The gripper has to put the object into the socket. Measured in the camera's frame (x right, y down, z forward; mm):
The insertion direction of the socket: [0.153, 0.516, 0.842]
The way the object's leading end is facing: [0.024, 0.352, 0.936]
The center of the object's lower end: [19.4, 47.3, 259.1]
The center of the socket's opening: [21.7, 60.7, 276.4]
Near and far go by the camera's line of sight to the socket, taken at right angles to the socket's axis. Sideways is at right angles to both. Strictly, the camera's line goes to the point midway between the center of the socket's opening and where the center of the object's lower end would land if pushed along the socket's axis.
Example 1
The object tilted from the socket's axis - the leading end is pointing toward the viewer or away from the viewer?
away
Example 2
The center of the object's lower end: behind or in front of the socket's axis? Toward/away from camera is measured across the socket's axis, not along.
behind
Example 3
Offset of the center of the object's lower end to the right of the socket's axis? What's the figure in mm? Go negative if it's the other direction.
1.5
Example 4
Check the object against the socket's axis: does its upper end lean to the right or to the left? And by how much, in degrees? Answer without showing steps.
right, 5°
